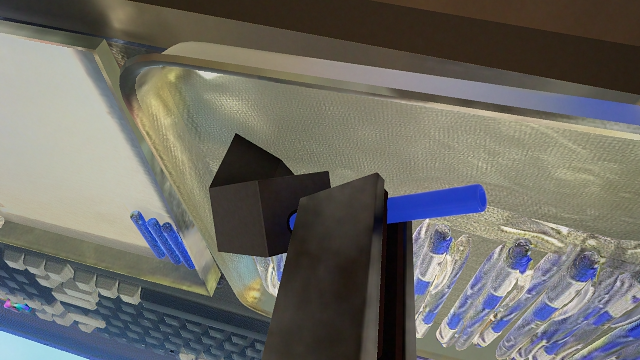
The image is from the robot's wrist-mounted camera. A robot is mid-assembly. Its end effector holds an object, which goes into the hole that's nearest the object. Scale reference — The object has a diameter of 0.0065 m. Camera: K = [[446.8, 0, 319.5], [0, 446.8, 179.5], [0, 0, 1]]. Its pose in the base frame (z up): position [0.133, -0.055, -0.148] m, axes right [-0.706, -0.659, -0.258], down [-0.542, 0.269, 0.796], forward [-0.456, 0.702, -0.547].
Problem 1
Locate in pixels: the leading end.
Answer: (293, 223)
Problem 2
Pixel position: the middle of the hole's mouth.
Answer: (298, 222)
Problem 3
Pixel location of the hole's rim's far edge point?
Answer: (310, 222)
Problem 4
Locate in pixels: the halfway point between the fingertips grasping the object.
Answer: (355, 207)
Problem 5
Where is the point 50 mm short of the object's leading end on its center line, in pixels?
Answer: (455, 201)
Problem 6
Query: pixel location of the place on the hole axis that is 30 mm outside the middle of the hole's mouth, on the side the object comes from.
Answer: (363, 222)
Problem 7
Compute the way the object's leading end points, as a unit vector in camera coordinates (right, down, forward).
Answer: [-0.77, 0.16, 0.61]
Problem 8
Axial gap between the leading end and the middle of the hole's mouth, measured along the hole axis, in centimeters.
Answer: 0.4 cm
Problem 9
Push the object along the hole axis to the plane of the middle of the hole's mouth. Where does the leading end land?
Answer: (287, 223)
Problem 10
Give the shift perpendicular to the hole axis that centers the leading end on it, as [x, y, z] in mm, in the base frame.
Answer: [-3.4, -0.5, -2.1]
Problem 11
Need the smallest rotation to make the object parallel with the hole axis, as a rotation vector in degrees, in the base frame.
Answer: [-13, 2, 10]
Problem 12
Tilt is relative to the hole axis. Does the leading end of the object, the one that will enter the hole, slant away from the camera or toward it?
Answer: toward
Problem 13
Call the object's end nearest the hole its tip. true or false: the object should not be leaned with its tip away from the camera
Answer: false
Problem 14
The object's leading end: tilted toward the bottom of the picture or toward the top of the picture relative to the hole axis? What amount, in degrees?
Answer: Down, 6 deg
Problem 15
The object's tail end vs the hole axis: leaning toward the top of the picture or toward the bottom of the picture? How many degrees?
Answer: Up, 6 deg
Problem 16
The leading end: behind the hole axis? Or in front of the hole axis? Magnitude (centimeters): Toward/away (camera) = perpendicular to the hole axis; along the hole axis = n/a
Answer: In front, 0.4 cm
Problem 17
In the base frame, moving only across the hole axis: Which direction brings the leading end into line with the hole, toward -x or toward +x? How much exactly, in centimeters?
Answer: -x, 0.3 cm
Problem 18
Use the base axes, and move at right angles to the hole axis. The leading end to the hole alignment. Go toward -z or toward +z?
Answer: -z
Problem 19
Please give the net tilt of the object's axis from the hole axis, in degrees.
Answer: 16 deg
